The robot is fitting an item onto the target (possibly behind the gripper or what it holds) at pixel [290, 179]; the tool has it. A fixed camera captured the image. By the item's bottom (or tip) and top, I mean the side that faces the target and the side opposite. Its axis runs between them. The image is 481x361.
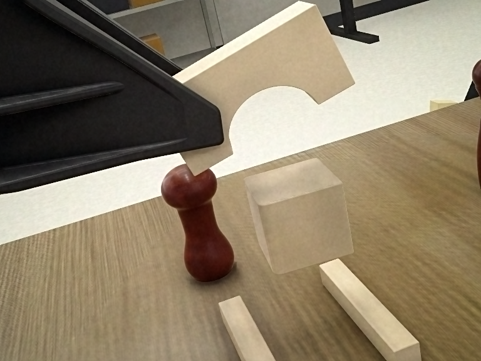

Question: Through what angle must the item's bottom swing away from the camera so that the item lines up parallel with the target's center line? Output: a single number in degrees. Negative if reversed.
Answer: 2
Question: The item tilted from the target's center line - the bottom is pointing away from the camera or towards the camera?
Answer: Towards
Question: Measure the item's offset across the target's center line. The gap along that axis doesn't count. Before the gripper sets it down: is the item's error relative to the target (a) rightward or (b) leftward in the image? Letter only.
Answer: b
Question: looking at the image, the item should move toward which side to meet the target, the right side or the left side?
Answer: the right side
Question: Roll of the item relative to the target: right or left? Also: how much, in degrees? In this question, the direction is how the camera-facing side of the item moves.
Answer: 5 deg left
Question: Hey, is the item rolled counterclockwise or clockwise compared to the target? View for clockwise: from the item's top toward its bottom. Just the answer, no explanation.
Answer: Clockwise
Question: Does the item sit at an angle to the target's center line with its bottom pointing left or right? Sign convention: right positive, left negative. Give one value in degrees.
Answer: 17
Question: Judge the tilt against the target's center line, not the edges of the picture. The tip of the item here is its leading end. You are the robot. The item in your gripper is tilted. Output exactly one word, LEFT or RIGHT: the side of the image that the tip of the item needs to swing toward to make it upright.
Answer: LEFT
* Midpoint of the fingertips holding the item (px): (218, 113)
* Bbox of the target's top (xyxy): [242, 156, 342, 206]
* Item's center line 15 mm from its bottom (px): (247, 84)
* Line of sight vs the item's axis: 75 deg
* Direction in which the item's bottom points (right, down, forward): [0.50, 0.81, 0.32]
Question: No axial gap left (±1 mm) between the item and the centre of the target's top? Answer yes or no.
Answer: No
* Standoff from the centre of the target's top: 23 mm
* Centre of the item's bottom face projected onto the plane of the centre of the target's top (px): (280, 178)
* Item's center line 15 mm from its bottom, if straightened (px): (259, 80)
